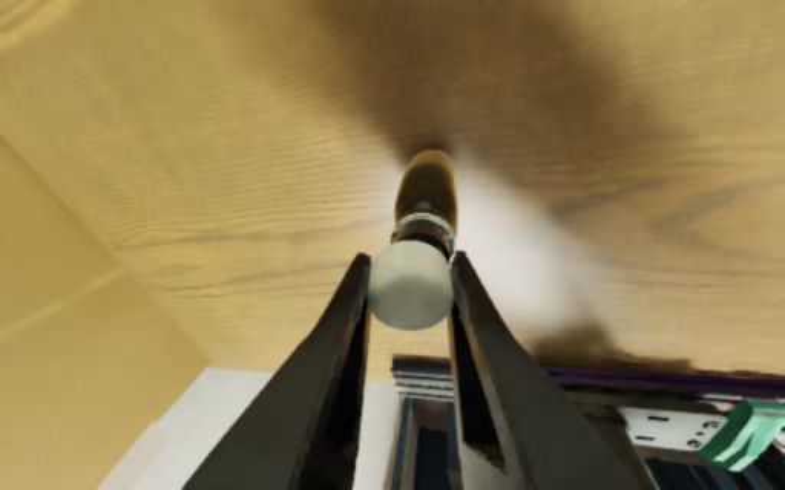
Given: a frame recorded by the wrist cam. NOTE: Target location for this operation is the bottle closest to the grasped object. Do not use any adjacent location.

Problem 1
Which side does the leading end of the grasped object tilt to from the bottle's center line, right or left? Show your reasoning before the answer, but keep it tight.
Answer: Leading end at (409, 273)
10 mm back along its center line: (409, 291)
If it were straight, that would be at (405, 290)
The difference has a component of 4.2 px right
At about 2.9 px/mm, that's 4.2 / 2.9 = 1.4 mm
Its back end leans asin(1.4 / 10) = 8° that way, so its leading end points left
Final answer: left
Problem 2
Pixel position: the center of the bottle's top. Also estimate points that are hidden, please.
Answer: (419, 259)
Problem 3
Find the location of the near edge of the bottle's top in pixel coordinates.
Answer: (424, 234)
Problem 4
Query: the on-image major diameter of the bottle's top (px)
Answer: 60
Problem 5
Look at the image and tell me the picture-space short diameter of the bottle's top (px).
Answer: 48
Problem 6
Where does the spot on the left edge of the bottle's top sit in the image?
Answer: (390, 253)
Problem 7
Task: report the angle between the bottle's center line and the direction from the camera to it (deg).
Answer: 35
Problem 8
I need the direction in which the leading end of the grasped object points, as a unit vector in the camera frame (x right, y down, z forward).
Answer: [0.05, -0.54, 0.84]
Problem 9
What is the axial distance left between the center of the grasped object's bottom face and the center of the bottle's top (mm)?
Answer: 8.6
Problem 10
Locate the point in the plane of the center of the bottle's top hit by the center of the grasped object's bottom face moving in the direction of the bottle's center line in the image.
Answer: (412, 260)
